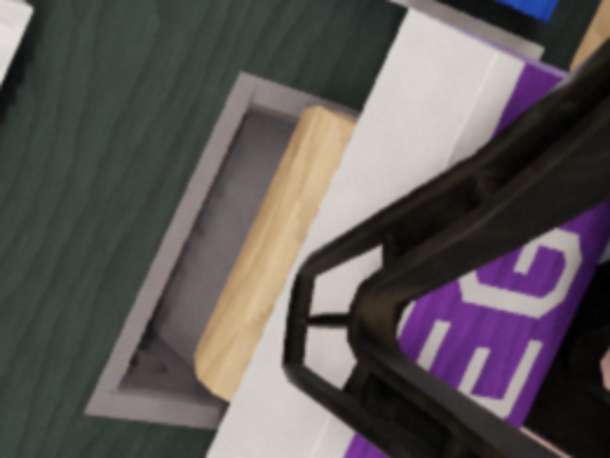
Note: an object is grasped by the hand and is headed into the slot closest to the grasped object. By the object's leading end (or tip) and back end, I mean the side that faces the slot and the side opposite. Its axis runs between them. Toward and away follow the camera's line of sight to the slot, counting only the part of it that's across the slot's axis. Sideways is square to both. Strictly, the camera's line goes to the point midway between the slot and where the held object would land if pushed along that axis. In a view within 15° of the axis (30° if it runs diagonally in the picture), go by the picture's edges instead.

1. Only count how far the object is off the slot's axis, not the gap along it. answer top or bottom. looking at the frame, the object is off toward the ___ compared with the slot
top
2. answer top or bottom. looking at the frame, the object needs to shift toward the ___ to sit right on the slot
bottom
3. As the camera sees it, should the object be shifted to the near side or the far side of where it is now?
the near side
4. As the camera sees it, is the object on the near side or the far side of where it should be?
the far side
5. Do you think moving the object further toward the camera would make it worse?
No
